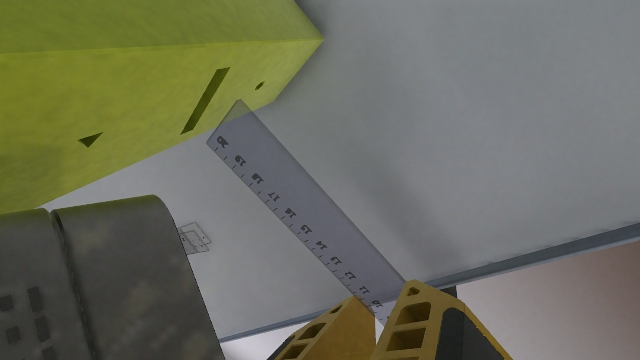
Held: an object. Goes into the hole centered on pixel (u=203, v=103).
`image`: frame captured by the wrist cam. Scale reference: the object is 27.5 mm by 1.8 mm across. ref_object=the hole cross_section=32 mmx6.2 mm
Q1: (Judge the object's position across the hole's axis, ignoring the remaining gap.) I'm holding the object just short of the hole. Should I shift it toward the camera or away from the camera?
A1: I should shift it toward the camera.
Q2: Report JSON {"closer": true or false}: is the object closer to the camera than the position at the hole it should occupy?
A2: {"closer": false}
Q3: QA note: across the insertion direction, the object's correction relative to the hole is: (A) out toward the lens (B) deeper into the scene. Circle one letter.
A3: A
